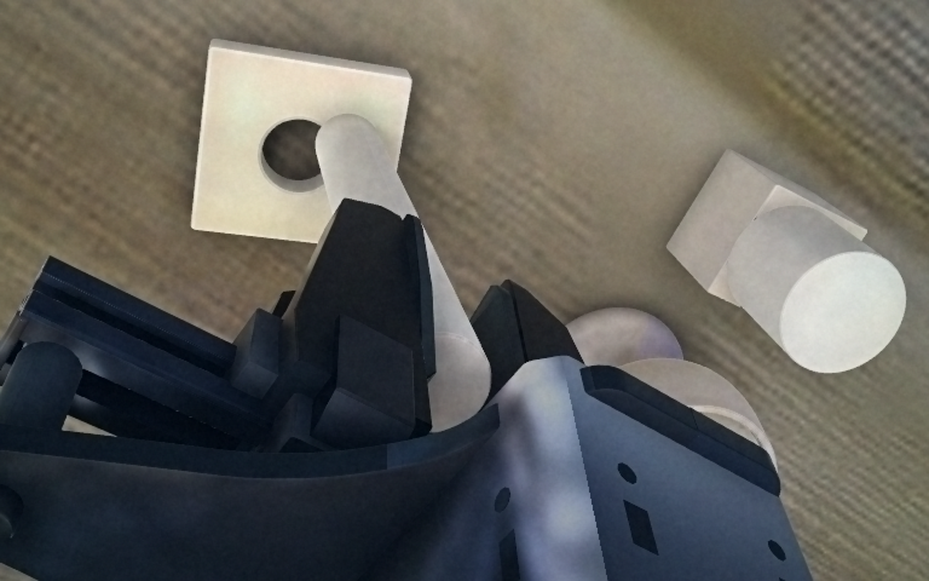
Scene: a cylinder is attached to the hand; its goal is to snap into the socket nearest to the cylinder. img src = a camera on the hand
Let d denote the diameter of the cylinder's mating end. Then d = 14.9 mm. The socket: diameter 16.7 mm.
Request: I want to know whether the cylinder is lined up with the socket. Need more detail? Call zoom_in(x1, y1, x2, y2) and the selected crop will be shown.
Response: zoom_in(240, 0, 520, 280)
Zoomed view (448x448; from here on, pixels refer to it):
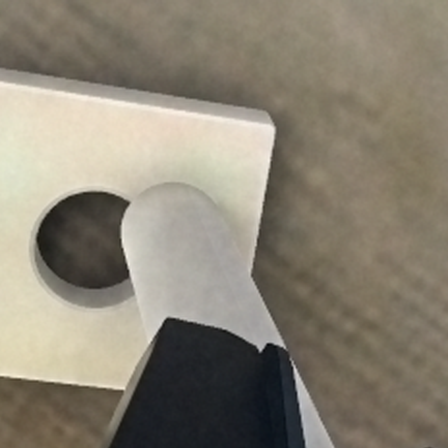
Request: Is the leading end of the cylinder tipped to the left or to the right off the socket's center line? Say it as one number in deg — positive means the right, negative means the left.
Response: -1
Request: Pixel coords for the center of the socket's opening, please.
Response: (95, 250)
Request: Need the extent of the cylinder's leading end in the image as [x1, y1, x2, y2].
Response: [120, 181, 224, 282]
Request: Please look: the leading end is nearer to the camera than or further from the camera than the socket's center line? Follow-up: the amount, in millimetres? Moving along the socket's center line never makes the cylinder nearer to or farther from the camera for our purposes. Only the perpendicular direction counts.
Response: nearer, 1.3 mm
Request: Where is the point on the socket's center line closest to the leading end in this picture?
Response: (95, 252)
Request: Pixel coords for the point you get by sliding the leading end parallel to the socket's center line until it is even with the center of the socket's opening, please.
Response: (172, 230)
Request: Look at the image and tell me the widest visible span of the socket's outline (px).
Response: 121 px
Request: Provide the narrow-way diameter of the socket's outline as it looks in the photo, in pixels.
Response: 115 px
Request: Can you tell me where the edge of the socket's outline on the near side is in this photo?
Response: (85, 192)
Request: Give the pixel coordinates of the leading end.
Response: (172, 232)
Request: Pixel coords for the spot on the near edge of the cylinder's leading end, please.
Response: (164, 181)
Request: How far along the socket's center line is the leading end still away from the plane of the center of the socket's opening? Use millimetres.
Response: 1.0 mm
